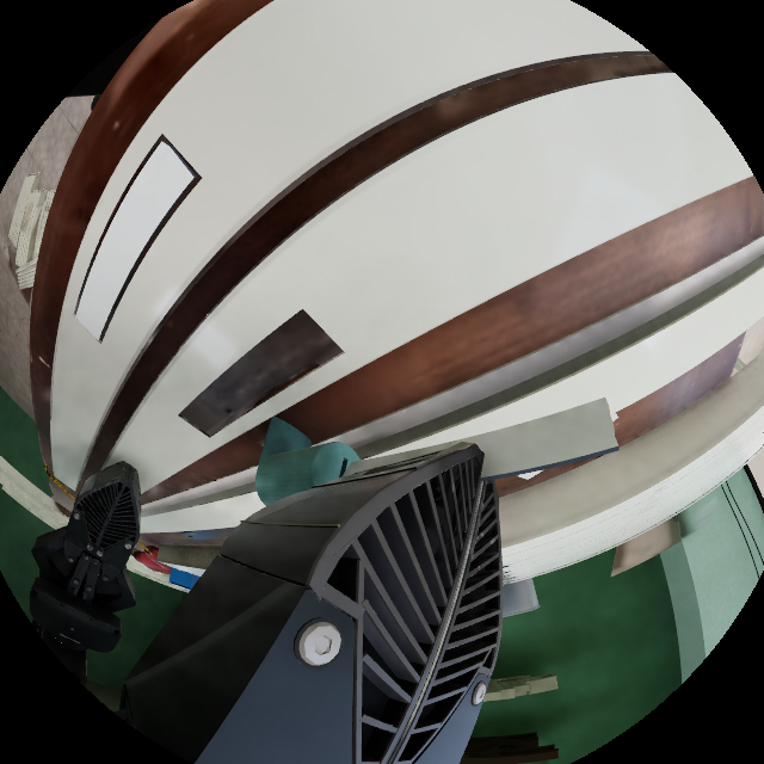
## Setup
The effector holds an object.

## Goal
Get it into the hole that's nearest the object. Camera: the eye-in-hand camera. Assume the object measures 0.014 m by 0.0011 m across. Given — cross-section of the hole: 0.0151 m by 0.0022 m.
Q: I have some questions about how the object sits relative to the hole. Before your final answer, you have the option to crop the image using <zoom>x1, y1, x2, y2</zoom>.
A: <zoom>270, 430, 390, 550</zoom>
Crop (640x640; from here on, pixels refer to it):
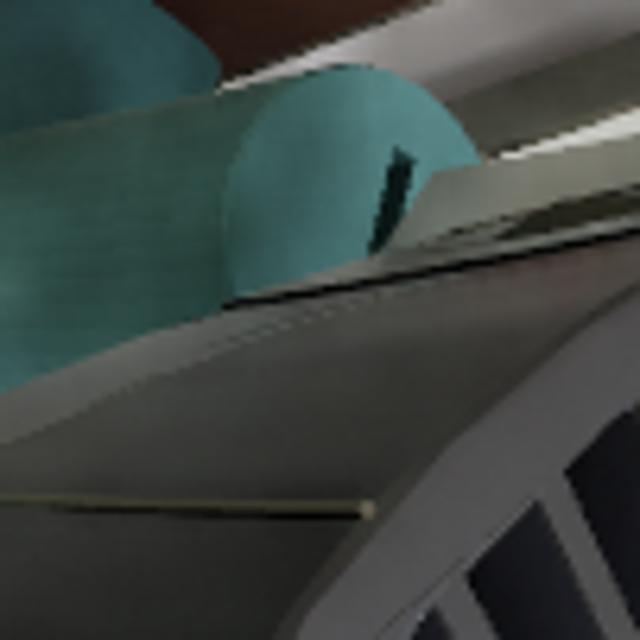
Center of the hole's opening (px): [380, 256]
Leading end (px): [381, 258]
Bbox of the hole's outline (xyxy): [342, 145, 415, 371]
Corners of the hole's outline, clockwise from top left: [393, 145], [415, 159], [367, 371], [342, 359]
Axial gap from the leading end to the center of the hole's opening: 5.1 mm
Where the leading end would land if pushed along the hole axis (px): [323, 264]

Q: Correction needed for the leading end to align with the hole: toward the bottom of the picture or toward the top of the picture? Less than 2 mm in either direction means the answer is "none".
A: none

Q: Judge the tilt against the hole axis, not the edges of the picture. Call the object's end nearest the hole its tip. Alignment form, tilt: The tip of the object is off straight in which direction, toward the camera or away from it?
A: The tip is off straight by 7° away from the camera.

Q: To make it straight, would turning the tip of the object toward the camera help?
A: Yes

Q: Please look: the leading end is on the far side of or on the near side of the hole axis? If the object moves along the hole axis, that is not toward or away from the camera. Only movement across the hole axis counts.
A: Near side

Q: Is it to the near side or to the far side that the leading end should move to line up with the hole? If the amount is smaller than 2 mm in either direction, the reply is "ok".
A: Far side

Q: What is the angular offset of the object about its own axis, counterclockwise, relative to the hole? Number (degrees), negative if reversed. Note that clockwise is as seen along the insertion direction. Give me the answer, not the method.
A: -21
